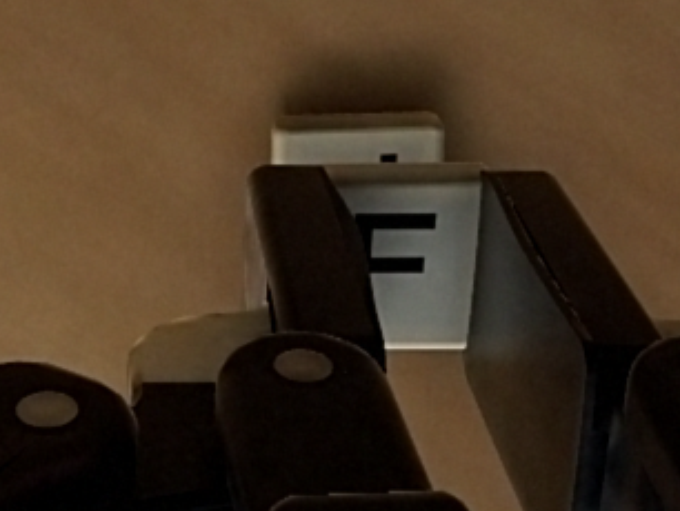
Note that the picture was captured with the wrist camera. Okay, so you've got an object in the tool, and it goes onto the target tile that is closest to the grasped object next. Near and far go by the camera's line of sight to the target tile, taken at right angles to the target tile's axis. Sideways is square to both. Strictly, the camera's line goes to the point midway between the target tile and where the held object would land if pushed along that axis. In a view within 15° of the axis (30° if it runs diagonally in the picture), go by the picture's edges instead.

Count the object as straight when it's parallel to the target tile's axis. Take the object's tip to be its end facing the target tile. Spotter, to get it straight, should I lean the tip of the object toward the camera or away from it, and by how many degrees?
Away from the camera, 4°
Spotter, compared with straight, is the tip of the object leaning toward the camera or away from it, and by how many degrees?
Toward the camera, 4°
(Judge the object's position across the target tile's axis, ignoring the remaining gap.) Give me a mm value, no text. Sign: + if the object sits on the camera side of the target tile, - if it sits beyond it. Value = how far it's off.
4
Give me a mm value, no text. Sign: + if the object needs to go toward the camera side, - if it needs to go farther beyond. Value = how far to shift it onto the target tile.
-4
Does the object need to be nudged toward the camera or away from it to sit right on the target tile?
Away from it
